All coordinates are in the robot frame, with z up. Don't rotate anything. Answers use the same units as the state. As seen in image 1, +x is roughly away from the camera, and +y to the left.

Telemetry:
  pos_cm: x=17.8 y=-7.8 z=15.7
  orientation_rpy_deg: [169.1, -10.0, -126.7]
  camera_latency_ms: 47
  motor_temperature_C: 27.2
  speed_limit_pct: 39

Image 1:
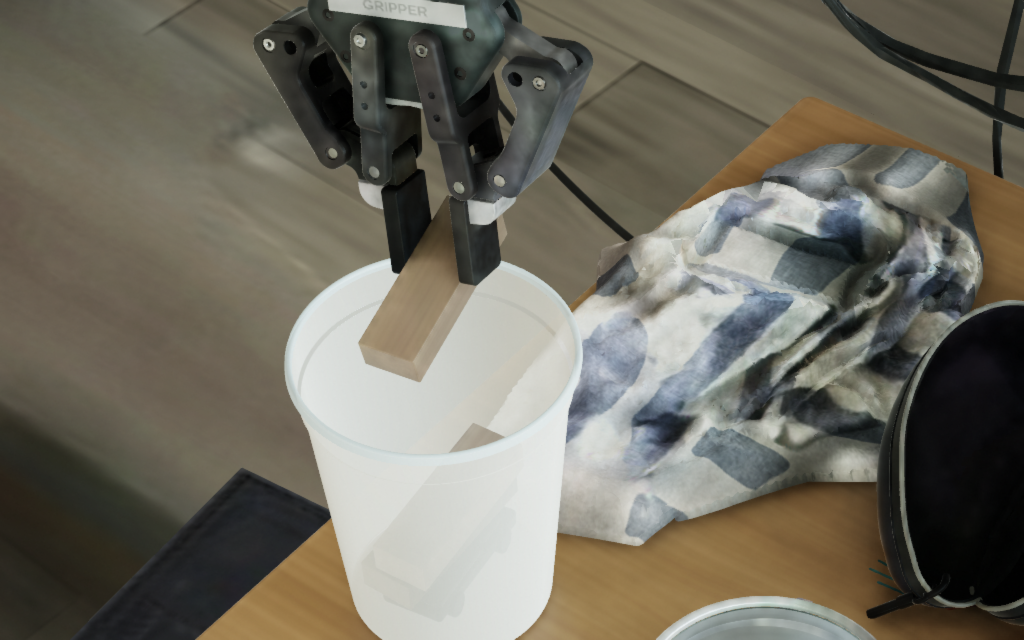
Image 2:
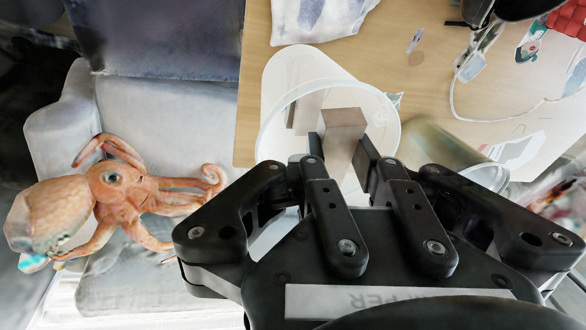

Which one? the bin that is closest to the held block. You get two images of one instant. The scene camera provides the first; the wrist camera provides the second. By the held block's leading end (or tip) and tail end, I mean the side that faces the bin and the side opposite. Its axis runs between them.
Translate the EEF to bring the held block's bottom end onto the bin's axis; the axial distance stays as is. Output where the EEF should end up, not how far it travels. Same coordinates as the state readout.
x=16.2 y=-7.4 z=15.7
